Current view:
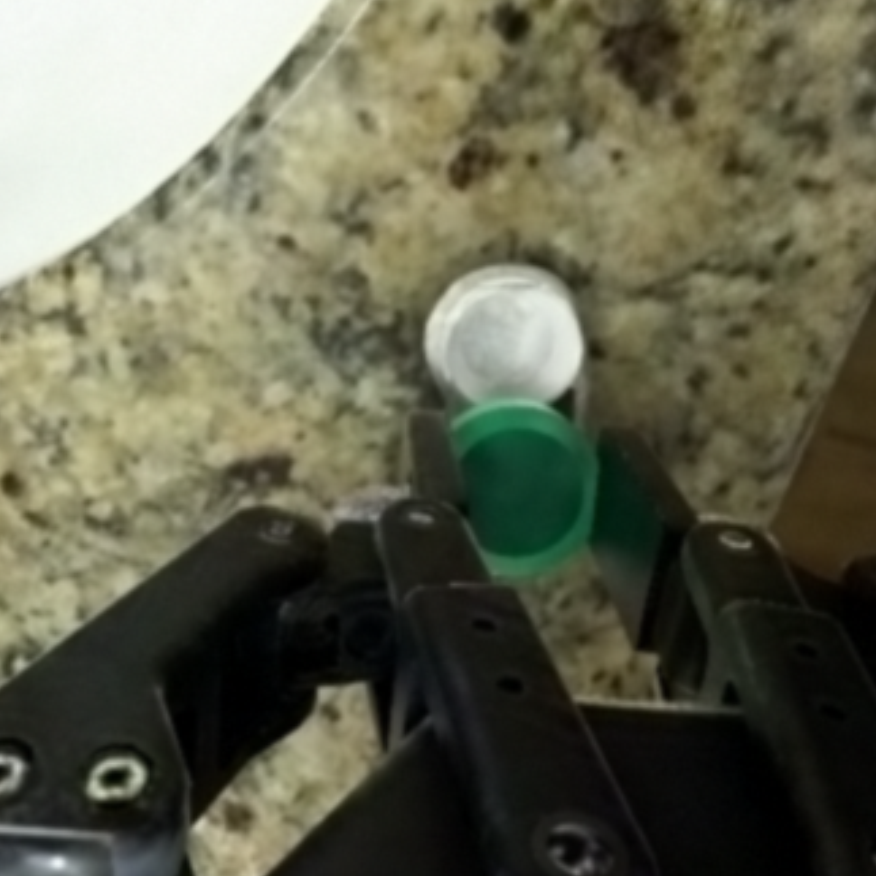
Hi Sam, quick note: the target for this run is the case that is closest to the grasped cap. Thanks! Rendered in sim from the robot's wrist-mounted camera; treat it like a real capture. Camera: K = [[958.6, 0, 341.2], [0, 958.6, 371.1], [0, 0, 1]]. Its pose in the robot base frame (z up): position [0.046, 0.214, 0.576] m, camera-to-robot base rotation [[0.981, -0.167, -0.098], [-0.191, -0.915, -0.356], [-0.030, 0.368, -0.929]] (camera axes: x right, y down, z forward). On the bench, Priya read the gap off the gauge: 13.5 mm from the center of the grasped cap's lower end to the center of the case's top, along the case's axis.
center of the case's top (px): (511, 353)
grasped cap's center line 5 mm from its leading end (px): (513, 487)
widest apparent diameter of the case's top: 142 px
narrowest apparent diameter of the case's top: 130 px
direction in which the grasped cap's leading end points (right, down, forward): [0.01, -0.15, 0.99]
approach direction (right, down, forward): [0.03, -0.37, 0.93]
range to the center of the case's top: 18.6 cm
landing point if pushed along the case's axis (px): (499, 447)

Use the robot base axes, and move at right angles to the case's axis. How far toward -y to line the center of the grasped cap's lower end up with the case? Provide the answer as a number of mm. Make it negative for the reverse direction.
-19.4

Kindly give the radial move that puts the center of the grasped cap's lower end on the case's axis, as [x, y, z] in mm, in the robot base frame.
[4.9, 19.4, 0.0]

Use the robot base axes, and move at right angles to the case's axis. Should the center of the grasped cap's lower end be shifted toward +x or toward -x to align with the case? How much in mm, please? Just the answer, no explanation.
+x, 4.9 mm

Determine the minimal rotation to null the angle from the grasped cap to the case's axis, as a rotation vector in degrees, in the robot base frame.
[12, -4, 0]

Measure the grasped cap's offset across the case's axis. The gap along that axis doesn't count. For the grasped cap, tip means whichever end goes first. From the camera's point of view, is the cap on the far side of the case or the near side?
The far side

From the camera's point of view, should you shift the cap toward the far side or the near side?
The near side

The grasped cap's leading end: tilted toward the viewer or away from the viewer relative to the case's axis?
away

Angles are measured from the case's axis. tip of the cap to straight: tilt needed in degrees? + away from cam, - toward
-12°
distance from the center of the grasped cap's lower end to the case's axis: 20.0 mm
